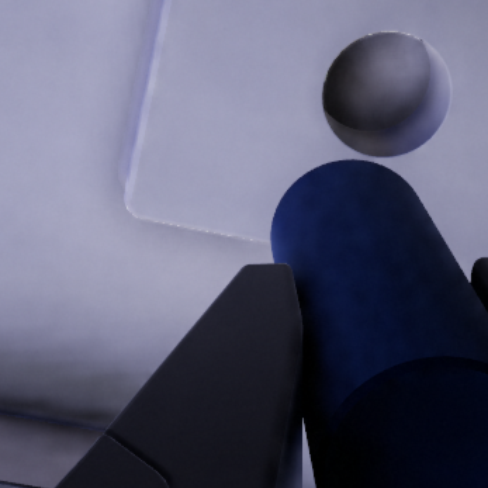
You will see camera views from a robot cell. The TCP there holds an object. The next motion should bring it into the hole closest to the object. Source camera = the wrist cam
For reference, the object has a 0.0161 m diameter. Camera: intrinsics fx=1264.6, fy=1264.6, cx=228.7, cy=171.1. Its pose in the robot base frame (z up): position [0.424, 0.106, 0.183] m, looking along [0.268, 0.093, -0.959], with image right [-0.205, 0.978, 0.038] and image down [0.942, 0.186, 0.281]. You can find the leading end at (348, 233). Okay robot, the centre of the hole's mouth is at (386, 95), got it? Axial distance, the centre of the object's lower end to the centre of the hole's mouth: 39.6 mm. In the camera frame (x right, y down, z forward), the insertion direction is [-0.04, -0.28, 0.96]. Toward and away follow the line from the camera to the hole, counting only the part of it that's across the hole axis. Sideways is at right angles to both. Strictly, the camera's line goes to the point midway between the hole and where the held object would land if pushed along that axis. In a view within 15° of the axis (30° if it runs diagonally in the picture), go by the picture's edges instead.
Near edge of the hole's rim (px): (357, 40)
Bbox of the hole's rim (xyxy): [323, 32, 449, 156]
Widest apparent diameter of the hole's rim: 129 px
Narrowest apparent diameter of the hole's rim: 122 px
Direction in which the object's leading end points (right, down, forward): [-0.03, -0.27, 0.96]
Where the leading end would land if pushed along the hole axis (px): (310, 135)
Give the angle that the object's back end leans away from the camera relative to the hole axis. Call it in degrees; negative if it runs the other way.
-1
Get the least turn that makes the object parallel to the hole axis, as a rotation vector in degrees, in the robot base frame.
[-1, 0, 0]
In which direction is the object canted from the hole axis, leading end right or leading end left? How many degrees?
0°
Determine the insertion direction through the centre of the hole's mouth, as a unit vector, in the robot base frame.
[0.00, 0.00, -1.00]
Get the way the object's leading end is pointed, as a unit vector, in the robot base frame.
[0.01, 0.01, -1.00]
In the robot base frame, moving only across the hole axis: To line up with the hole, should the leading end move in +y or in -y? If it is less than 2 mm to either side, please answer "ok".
+y
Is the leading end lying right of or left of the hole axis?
Left
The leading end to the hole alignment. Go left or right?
Right
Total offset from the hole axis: 11.4 mm
